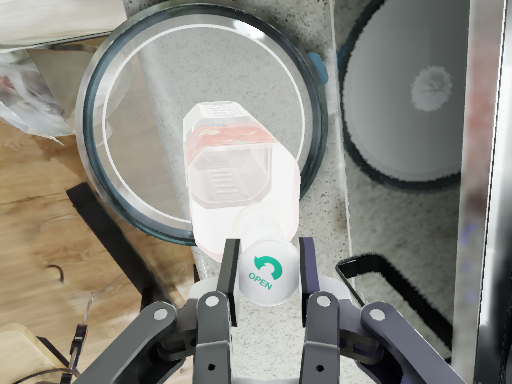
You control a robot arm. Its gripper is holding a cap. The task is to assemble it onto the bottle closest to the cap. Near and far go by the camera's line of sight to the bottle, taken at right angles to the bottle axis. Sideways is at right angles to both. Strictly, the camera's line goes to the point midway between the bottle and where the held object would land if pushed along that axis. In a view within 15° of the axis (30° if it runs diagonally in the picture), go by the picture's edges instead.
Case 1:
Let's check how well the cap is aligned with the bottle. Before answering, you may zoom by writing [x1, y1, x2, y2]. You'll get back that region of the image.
[220, 180, 360, 320]
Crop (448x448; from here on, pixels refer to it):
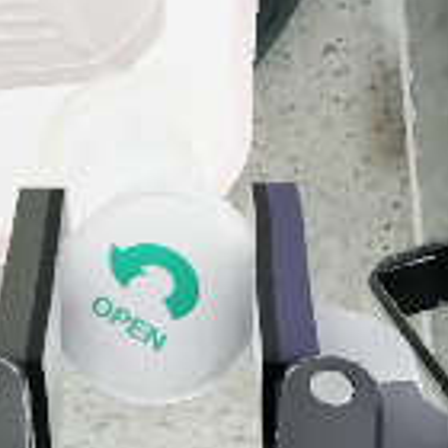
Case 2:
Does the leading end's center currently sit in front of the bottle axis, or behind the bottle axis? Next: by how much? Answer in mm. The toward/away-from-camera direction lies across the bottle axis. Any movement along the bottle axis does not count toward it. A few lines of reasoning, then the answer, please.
Leading end at (165,279), bottle at (143,211)
Gap along the axis ≈ 16.7 mm
Pushed straight on, it lands at (143,227)
Its miss has a component of 14.3 px away from the viewer
Scale that way ≈ 4.98 px/mm
Offset = 14.3 / 4.98 = 2.9 mm
Answer: behind, 2.9 mm
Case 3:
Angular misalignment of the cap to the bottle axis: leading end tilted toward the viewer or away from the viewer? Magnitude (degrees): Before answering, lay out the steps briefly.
Leading end at (165,279)
20 mm back along its center line: (161,295)
If it were straight, that would be at (196,354)
The difference has a component of 56.3 px toward the viewer
At about 5.71 px/mm, that's 56.3 / 5.71 = 9.9 mm
Its tail end leans asin(9.9 / 20) = 30° that way, so its leading end points away from the viewer
Answer: away, 30°
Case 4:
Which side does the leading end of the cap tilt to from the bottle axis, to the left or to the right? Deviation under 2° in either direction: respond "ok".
right
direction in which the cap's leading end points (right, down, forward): [0.07, 0.09, 0.99]
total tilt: 30°
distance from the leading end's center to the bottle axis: 3.0 mm
